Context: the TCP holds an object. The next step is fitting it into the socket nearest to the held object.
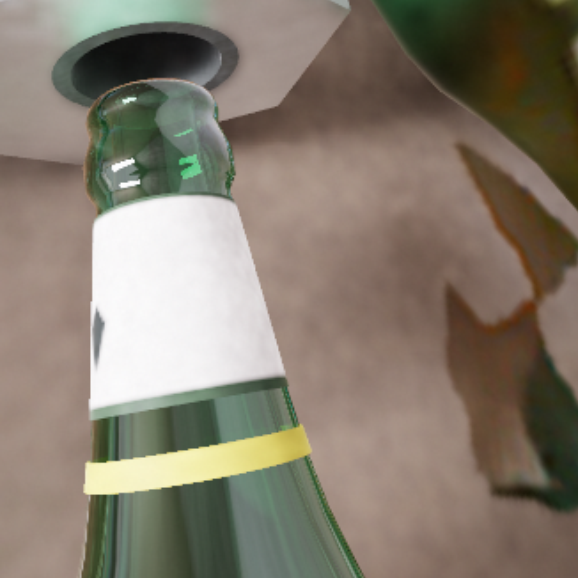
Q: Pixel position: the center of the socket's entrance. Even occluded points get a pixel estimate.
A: (147, 71)
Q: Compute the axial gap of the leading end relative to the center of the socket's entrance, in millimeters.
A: 6.5
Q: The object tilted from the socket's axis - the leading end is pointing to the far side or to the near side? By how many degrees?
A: 1 deg to the far side
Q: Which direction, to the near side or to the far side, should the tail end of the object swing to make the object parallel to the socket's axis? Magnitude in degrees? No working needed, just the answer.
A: 1 deg to the far side
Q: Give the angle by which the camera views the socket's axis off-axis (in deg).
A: 63
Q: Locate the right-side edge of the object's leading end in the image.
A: (214, 98)
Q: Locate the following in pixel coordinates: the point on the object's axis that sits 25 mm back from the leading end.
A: (167, 225)
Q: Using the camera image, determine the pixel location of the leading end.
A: (151, 106)
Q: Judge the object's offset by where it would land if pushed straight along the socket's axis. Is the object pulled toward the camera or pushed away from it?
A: pushed
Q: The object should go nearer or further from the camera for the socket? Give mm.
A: Nearer, 2.8 mm.
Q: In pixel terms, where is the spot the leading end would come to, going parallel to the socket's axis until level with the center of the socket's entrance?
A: (147, 78)
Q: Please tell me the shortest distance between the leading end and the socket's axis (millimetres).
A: 2.8
